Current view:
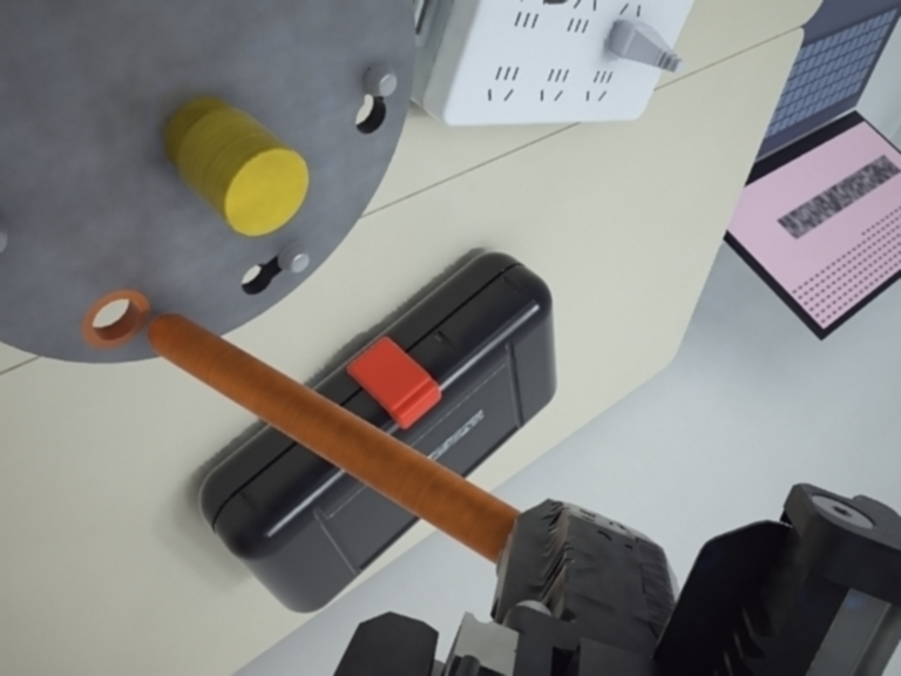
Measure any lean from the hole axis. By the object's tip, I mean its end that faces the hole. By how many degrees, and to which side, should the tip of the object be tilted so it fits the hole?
13° to the right
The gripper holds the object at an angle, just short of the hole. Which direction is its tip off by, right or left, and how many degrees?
Left, 13 degrees
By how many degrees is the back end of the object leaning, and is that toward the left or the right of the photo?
13°, toward the right.
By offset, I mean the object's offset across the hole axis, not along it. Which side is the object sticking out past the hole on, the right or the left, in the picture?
right
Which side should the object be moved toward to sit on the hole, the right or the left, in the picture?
left
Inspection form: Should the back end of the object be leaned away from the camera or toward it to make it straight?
The back end should be leaned 2° away from the camera.
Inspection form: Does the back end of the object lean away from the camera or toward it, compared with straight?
The back end leans 2° toward the camera.
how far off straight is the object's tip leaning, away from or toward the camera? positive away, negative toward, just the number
+2°
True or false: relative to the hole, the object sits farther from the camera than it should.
True
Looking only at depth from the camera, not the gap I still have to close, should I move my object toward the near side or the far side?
Toward the near side.
